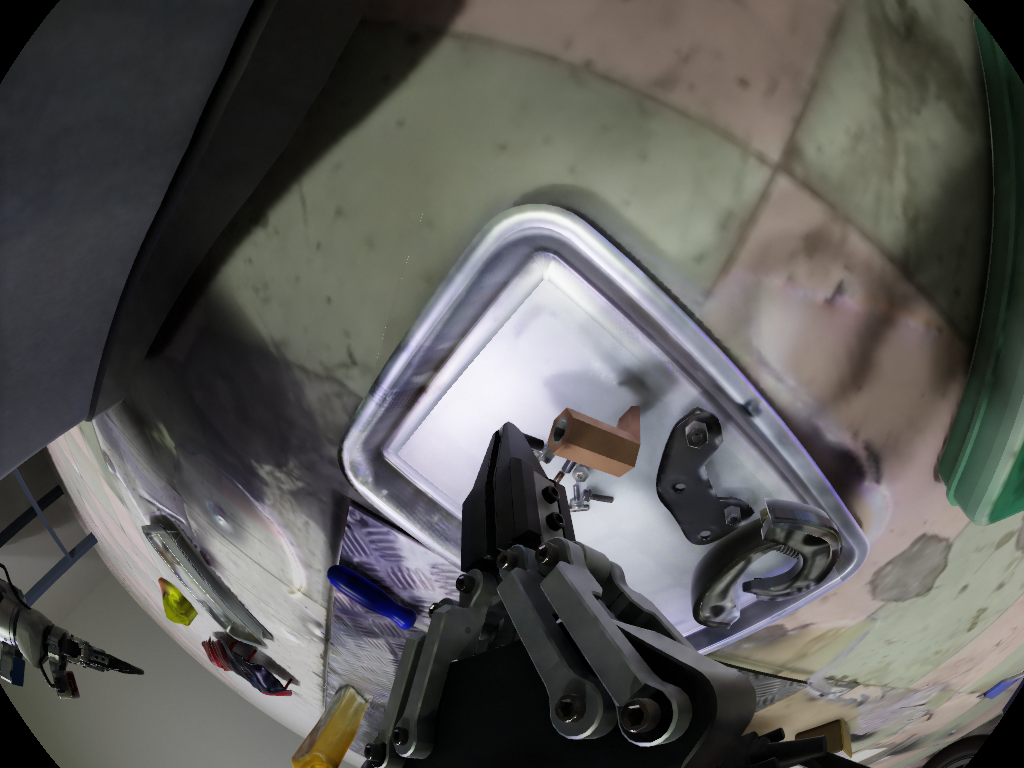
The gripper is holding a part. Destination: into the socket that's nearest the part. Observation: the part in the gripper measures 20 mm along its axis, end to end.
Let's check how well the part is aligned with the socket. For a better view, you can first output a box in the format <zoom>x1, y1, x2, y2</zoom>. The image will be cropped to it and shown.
<zoom>460, 390, 590, 520</zoom>
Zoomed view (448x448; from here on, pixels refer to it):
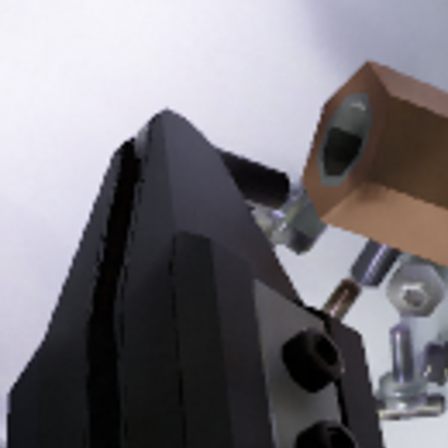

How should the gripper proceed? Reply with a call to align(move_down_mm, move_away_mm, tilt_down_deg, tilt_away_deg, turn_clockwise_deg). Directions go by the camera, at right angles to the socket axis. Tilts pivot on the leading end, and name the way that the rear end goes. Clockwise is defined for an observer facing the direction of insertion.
align(-8.4, -4.7, 0, 13, 0)
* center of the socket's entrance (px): (344, 139)
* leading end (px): (279, 191)
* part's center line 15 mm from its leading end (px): (177, 154)
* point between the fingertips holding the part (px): (162, 123)
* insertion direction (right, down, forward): [0.88, 0.37, 0.29]
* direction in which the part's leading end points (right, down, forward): [0.79, 0.36, 0.49]
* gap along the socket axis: 3.2 mm
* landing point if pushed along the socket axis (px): (303, 200)
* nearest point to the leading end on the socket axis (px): (320, 130)
